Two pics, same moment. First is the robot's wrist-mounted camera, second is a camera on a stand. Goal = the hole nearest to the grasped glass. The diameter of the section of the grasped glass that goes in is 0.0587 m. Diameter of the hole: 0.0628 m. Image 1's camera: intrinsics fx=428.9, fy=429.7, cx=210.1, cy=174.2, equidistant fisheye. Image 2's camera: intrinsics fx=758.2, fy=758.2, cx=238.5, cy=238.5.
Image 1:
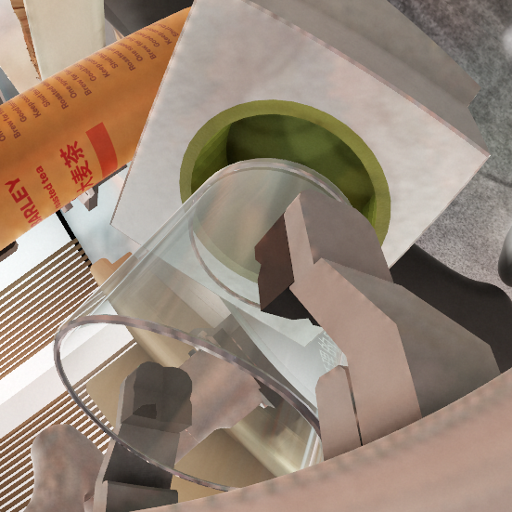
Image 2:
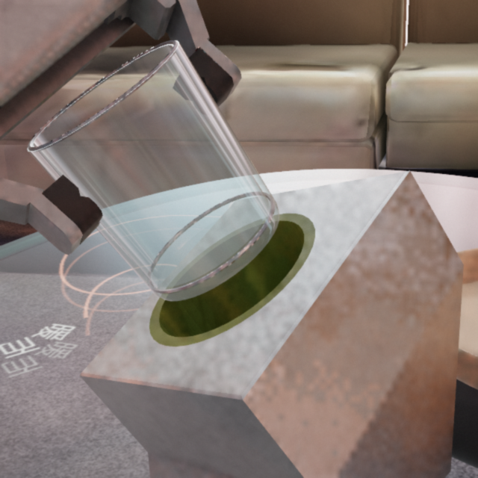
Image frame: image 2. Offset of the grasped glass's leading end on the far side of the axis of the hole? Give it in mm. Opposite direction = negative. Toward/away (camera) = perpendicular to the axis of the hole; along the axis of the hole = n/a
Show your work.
Image 2: leading end at (217, 250), hole at (229, 275)
Image 1: leading end at (275, 236), hole at (279, 206)
Let g be the gap along the axis, d the offset away from image 2's camera, and s the offset to the right in image 2
s ≈ 1.7 mm
In image 2 it looks 10.4 mm out along the axis: 0.91 g + 0.4 d = 10.4
In image 1 it looks 3.2 mm across the axis (right is positive): 0.78 d - 0.63 s = 3.2
Solving: g = 9.0 mm, d = 5.5 mm
So: 5.5
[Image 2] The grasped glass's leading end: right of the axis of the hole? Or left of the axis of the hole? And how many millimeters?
1.7 mm right
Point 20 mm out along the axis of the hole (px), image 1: (262, 242)
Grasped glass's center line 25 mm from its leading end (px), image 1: (251, 288)
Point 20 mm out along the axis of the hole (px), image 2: (199, 234)
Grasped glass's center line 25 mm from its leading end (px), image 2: (178, 198)
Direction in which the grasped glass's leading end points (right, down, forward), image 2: [0.54, 0.75, 0.38]
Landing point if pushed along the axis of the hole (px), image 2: (230, 268)
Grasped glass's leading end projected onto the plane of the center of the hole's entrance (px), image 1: (282, 221)
